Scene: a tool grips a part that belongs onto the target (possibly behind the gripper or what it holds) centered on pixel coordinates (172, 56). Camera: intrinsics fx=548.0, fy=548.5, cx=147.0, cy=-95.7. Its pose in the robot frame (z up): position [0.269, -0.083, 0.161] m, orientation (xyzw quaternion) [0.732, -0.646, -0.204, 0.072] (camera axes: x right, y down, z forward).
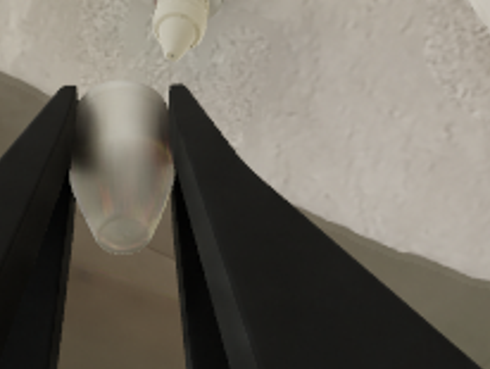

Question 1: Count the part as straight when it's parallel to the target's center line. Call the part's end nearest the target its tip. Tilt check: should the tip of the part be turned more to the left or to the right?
right
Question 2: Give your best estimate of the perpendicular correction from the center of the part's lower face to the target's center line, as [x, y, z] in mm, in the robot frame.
[1.2, -6.8, 0.0]
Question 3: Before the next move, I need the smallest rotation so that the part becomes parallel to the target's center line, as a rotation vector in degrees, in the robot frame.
[-15, -2, 0]
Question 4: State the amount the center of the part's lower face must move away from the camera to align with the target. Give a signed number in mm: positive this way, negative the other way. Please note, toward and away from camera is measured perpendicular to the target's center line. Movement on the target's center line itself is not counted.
-2.2
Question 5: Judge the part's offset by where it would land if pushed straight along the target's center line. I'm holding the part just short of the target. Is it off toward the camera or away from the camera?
It's off away from the camera.
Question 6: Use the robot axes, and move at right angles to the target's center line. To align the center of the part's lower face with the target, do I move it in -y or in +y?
-y
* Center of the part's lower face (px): (121, 117)
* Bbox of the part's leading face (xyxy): [72, 78, 169, 154]
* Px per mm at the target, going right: 4.3
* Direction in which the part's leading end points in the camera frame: [-0.06, -0.37, 0.93]
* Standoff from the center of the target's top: 20.6 mm
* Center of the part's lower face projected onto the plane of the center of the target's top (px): (143, 54)
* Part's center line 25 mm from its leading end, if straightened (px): (82, 230)
